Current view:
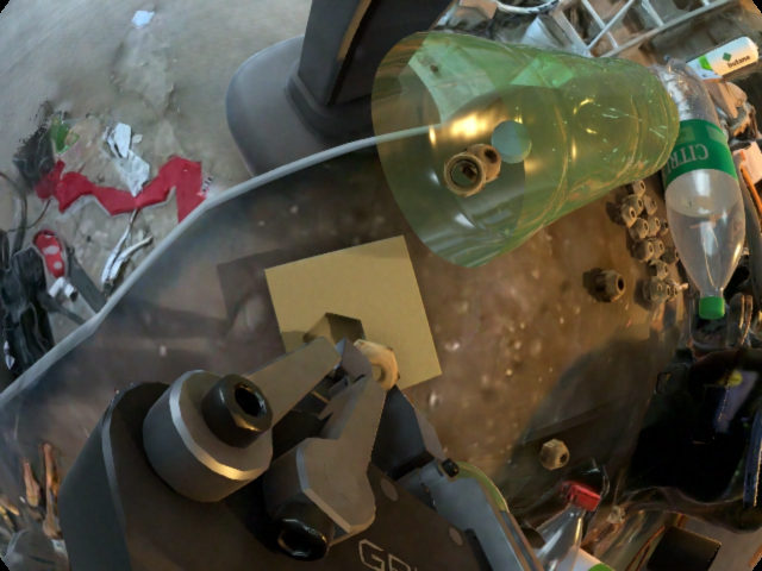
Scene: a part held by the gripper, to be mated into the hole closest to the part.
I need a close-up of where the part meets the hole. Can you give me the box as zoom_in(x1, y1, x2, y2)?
zoom_in(260, 240, 460, 440)
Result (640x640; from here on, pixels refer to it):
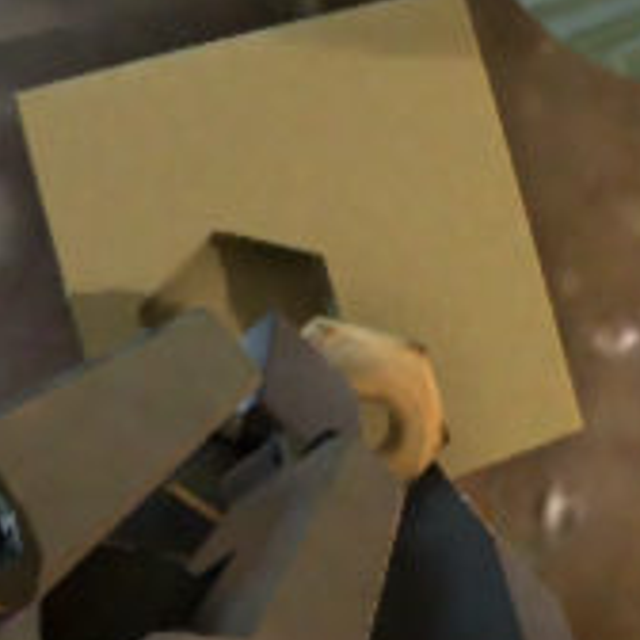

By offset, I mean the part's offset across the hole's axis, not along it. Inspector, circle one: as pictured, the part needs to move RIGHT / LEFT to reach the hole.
Left

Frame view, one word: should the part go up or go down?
up

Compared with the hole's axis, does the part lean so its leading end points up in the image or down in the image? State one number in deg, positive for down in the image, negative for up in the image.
-3

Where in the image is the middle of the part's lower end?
[341, 406]

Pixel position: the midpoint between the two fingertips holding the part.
[360, 402]

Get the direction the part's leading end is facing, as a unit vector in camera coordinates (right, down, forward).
[-0.22, 0.04, 0.97]

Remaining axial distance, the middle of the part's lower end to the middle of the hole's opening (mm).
Unclear from nearly end-on: roughly 0 to 11 mm. A look from the side would settle it.

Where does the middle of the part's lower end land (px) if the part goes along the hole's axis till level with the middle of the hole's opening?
[329, 397]
